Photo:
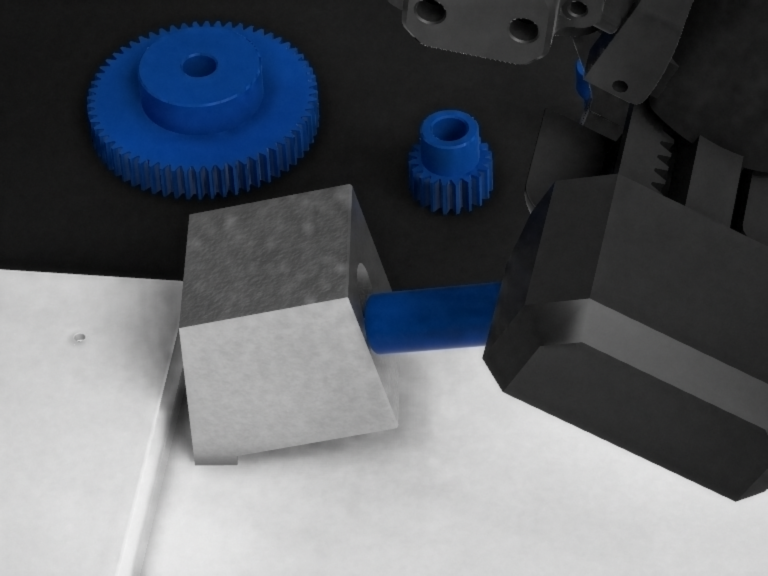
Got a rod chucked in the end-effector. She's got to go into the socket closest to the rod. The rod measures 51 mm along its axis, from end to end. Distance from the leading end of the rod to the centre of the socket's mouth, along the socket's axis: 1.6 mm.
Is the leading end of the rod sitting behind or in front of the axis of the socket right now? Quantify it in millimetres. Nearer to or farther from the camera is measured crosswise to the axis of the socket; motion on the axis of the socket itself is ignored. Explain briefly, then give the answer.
Leading end at [374, 324], socket at [367, 299]
Gap along the axis ≈ 1.6 mm
Pushed straight in, it lands at [367, 325]
Its miss has a component of 4.4 px toward the viewer
Scale that way ≈ 0.87 px/mm
Offset = 4.4 / 0.87 = 5.1 mm
So: In front, 5.1 mm

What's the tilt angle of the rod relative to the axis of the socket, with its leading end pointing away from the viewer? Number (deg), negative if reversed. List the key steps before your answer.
If it were straight, the rod would be seen about 78° from end-on
It's seen about 68° from end-on
Its tail end leans 78 - 68 = 10° toward the viewer, so its leading end points away from the viewer
So: 10

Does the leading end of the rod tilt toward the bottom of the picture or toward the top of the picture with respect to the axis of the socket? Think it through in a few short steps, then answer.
Leading end at [374, 324]
20 mm back along its center line: [453, 317]
If it were straight, that would be at [457, 309]
The difference has a component of 7.4 px toward the bottom of the picture
At about 4.33 px/mm, that's 7.4 / 4.33 = 1.7 mm
Its tail end leans asin(1.7 / 20) = 5° that way, so its leading end points toward the top of the picture
So: Up
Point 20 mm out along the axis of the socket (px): [449, 284]
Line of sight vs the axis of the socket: 78°
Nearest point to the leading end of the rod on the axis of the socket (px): [373, 298]
